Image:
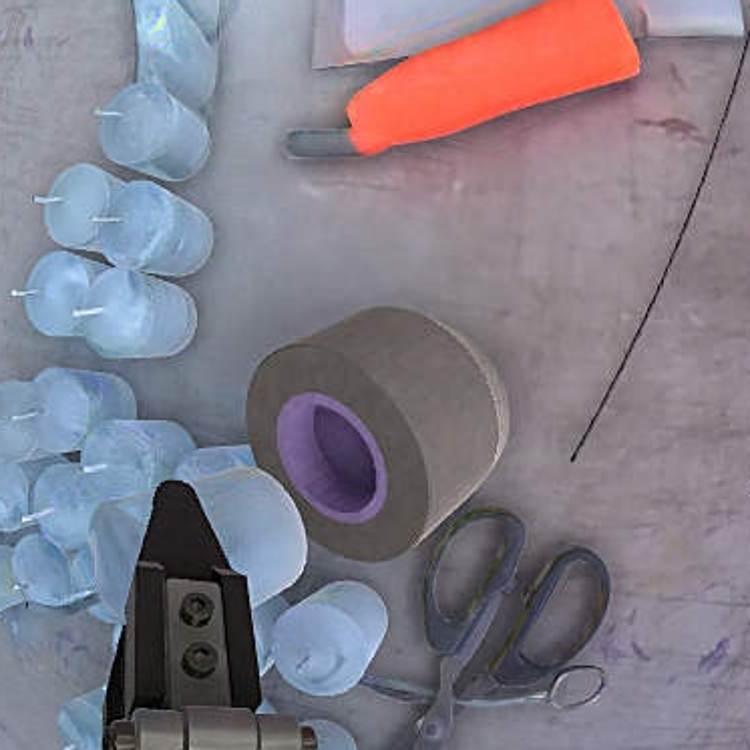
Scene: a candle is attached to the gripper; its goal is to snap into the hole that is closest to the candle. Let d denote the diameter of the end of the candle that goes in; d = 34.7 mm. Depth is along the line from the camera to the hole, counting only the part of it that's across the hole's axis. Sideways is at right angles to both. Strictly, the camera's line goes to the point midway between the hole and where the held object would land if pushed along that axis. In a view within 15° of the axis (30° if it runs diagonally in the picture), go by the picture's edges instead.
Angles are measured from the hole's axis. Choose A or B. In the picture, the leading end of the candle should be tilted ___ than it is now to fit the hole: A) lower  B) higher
B

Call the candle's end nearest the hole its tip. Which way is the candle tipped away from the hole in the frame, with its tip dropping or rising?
dropping

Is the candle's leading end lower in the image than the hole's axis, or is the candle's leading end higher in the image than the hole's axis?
Lower

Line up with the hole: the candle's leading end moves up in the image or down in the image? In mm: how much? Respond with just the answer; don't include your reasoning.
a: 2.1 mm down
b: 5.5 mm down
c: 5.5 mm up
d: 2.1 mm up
c

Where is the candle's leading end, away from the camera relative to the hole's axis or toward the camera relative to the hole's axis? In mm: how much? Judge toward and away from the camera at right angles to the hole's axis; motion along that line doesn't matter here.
6.3 mm toward

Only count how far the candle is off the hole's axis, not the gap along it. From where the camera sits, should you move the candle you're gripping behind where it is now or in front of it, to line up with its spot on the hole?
Behind

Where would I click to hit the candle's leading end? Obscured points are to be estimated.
[264, 526]

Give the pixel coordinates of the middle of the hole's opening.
[328, 460]

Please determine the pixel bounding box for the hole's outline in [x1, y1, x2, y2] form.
[284, 404, 376, 513]

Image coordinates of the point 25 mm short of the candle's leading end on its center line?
[184, 559]

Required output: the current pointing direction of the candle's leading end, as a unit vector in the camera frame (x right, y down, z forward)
[0.76, -0.13, 0.64]

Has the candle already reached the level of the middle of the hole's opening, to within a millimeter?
No

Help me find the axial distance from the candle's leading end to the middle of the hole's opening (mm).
34.8

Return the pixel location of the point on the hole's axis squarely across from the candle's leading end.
[241, 515]

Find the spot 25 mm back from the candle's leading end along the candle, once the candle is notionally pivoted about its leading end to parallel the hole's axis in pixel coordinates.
[188, 573]

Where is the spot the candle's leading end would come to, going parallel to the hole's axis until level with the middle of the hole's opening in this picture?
[350, 468]

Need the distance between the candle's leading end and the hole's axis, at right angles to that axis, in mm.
8.4
